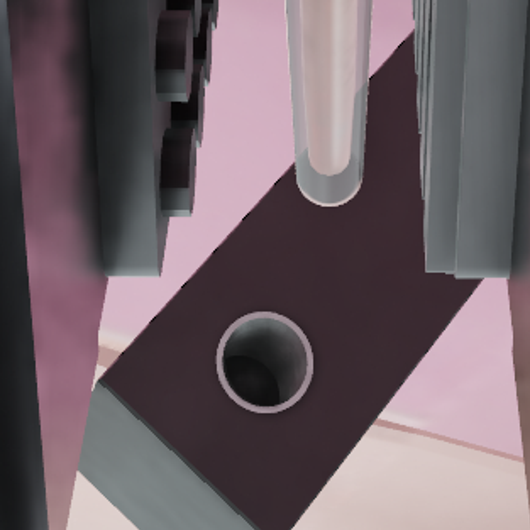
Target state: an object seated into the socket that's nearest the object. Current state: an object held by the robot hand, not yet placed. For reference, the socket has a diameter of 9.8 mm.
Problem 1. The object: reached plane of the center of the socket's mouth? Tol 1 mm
No
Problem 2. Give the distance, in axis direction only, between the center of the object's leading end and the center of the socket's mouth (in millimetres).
32.1 mm
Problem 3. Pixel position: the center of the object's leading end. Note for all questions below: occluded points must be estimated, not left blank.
(329, 177)
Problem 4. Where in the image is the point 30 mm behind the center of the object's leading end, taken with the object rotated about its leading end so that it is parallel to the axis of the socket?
(405, 56)
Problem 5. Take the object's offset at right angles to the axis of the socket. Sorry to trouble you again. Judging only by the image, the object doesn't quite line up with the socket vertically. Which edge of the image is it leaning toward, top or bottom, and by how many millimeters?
Top, 9.7 mm
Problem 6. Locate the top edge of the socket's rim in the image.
(266, 317)
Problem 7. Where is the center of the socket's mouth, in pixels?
(265, 361)
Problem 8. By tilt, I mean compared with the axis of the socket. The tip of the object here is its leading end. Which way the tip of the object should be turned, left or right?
It should be turned to the left.
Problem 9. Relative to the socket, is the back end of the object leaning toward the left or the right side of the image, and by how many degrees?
Toward the left side, 13 degrees
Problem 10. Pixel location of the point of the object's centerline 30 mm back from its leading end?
(328, 52)
